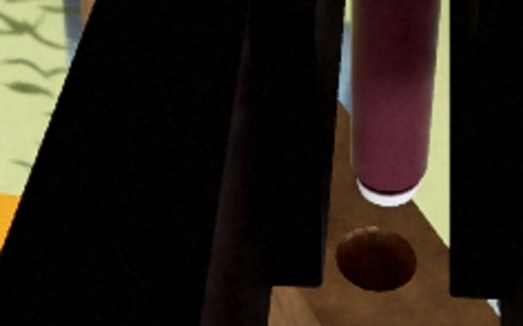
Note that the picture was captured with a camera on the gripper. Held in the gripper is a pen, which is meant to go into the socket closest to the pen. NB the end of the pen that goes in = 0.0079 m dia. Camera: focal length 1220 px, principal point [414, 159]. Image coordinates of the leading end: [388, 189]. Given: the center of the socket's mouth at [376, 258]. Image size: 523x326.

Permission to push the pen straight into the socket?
Not yet. Tilt the pen's rear end 6.2° right and 5.7° farther from the camera, pivoting on its leading end. Then push it straight in.
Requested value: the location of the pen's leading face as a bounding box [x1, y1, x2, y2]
[357, 165, 418, 214]
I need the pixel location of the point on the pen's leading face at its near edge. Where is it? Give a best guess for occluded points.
[382, 214]
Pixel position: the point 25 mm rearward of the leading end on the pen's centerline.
[395, 19]
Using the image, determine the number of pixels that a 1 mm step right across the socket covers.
8.9
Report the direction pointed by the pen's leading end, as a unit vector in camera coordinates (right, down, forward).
[-0.04, 0.63, 0.78]
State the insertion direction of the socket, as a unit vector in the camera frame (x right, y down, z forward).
[-0.16, 0.68, 0.72]
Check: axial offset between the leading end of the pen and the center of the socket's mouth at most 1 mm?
No
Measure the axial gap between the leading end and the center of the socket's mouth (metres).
0.0118 m
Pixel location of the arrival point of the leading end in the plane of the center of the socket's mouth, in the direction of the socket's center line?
[372, 259]
